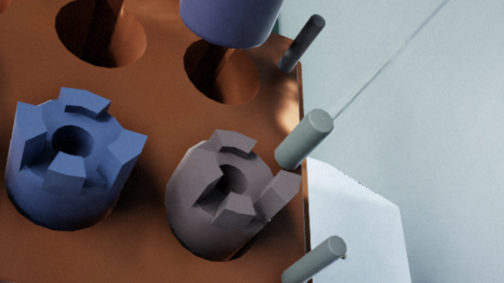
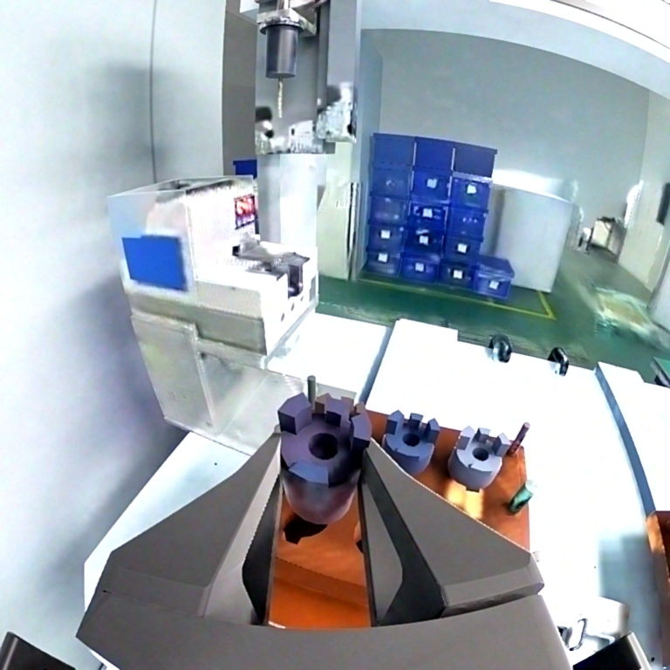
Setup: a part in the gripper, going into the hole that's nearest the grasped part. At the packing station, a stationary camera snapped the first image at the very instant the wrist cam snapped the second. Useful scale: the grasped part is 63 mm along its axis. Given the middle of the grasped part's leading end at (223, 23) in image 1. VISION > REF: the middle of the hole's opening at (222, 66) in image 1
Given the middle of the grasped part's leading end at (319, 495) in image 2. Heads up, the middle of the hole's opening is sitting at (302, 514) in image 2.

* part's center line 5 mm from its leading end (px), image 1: (228, 9)
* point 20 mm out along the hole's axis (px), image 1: (246, 27)
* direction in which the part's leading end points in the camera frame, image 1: [-0.34, 0.69, 0.64]
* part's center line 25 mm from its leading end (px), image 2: (320, 475)
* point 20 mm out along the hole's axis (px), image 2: (300, 495)
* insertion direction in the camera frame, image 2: [-0.03, 0.84, 0.53]
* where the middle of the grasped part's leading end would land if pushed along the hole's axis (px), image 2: (319, 515)
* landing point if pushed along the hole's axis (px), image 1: (199, 65)
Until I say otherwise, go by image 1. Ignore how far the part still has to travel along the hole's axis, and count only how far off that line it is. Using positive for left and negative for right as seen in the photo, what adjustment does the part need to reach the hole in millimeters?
-7.0 mm
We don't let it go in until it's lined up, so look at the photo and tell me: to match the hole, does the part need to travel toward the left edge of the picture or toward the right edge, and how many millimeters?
Toward the right edge, 7.0 mm
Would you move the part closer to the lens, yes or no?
No
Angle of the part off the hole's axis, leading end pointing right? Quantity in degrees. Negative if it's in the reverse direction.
7.6
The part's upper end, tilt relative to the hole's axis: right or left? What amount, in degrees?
left, 7.6°
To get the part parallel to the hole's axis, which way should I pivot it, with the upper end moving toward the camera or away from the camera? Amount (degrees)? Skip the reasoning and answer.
toward, 8.7°
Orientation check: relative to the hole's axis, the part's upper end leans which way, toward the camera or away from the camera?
away
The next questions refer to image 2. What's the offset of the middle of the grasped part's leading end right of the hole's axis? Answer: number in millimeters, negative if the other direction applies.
8.8
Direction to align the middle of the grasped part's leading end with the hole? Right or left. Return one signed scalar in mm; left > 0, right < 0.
8.8
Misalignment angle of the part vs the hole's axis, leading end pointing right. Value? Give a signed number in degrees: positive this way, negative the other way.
0.1
